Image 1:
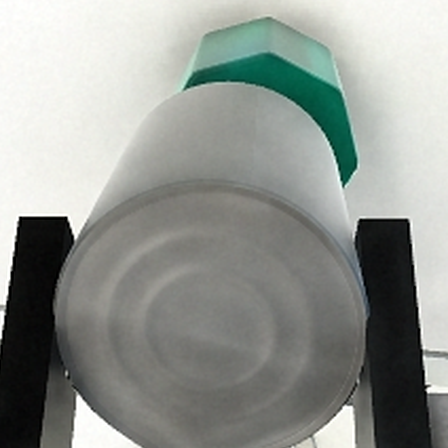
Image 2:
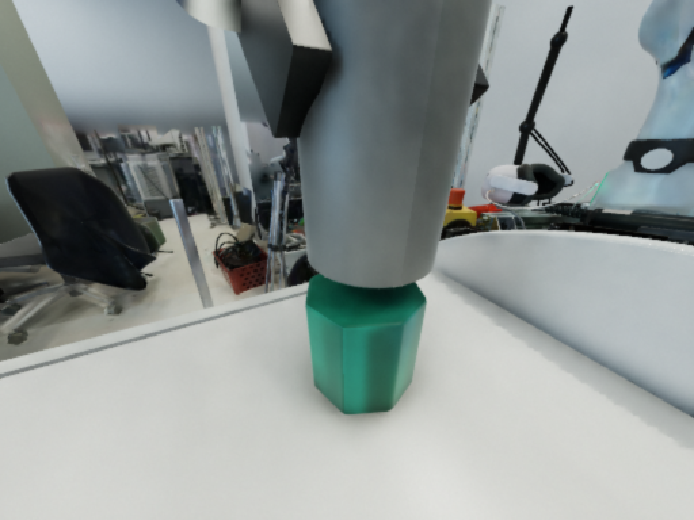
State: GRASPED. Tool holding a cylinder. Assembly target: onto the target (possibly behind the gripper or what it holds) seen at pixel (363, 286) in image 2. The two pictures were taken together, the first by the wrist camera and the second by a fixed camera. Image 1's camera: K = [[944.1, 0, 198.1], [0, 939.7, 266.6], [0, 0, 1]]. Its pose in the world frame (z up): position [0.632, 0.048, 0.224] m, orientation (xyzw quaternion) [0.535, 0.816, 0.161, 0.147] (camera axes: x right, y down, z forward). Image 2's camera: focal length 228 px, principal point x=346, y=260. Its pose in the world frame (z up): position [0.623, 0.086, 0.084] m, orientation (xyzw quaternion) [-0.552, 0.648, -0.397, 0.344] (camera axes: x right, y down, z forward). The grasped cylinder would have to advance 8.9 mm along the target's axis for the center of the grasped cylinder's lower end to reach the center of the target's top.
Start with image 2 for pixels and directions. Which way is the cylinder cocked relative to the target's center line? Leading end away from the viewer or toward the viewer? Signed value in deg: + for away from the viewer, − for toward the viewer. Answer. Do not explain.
+1

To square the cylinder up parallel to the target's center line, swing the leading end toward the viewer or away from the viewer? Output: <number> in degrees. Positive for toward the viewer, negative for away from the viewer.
+1

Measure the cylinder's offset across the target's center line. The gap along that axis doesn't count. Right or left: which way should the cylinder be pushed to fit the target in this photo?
It should be pushed to the left.

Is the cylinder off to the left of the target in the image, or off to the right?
It's off to the right.

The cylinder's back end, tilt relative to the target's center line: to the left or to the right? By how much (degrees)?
1 deg right

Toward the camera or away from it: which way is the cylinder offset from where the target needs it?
Away

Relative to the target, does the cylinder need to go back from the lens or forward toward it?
Forward toward the lens, 7 mm.
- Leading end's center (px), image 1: x=228, y=189
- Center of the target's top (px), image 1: x=256, y=154
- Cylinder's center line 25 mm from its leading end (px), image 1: x=222, y=235
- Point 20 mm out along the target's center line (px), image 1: x=255, y=188
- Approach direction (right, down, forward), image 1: [0.07, -0.42, 0.91]
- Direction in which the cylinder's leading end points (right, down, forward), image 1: [0.07, -0.39, 0.92]
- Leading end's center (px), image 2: x=369, y=254
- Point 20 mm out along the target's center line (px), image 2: x=365, y=231
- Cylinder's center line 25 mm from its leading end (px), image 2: x=374, y=180
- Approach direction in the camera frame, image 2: [0.01, 0.89, 0.45]
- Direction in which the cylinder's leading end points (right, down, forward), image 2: [-0.01, 0.88, 0.47]
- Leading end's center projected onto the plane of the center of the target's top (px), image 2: x=368, y=276
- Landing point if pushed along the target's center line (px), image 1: x=230, y=174
